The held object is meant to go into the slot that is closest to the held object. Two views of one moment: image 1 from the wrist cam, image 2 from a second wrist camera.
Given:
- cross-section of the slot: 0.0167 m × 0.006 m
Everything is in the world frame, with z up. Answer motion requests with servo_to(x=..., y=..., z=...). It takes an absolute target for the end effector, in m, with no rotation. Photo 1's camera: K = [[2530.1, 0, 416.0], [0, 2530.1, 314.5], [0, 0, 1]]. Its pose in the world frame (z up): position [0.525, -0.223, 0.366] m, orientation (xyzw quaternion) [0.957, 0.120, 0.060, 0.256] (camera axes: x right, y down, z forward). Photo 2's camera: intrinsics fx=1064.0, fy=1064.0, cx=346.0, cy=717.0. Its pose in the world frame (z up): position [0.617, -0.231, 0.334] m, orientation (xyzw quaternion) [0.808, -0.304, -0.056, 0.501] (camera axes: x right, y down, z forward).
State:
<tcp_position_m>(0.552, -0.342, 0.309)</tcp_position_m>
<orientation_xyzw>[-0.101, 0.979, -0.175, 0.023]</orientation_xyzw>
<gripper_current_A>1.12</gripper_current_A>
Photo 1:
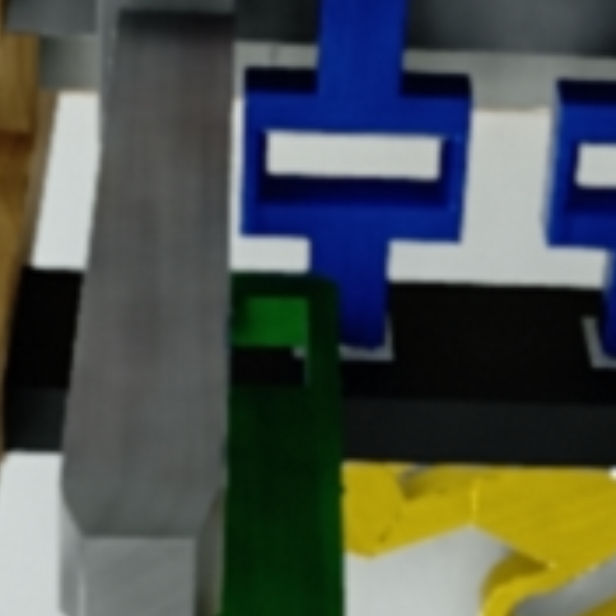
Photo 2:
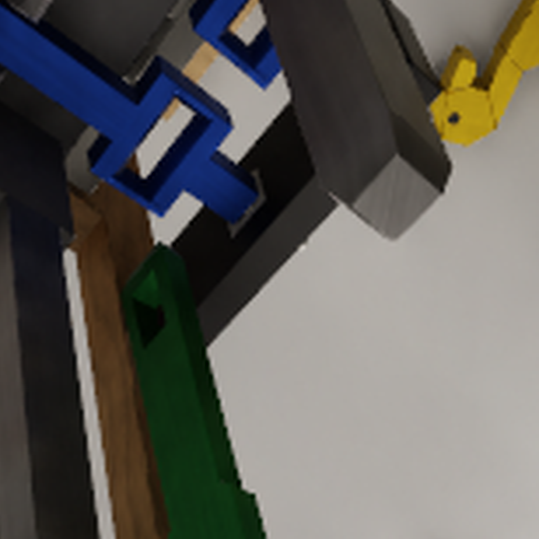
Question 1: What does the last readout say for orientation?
[-0.101, 0.979, -0.175, 0.023]
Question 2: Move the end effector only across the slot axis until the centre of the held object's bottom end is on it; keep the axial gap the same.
servo_to(x=0.560, y=-0.341, z=0.309)
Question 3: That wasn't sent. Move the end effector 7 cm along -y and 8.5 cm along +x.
servo_to(x=0.637, y=-0.412, z=0.309)
